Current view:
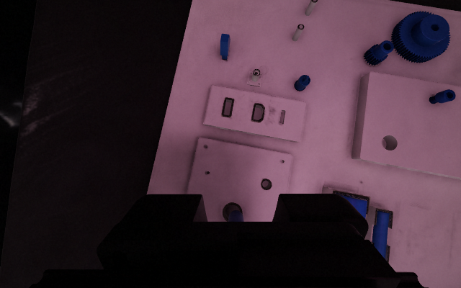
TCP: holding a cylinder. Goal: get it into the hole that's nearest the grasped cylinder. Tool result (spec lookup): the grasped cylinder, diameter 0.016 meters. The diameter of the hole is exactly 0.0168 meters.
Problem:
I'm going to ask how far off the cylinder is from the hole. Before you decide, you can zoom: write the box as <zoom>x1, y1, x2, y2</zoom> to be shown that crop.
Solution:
<zoom>190, 150, 290, 250</zoom>
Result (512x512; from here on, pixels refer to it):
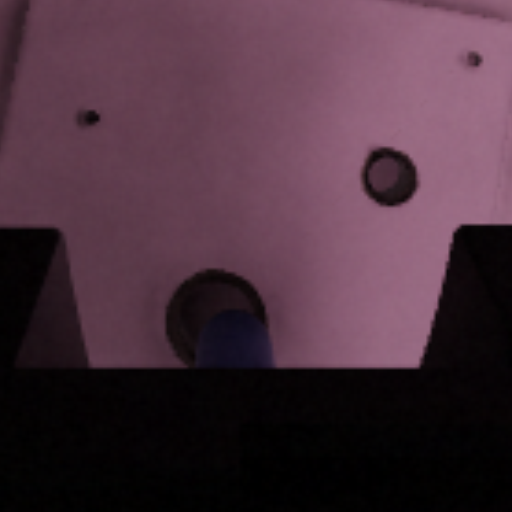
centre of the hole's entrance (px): (216, 321)
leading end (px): (234, 347)

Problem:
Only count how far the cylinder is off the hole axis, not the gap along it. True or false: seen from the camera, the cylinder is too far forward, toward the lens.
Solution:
False

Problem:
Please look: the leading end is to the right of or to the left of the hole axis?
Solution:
right
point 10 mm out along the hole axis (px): (216, 337)
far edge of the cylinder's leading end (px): (235, 386)
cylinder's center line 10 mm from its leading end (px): (235, 364)
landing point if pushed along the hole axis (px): (234, 340)
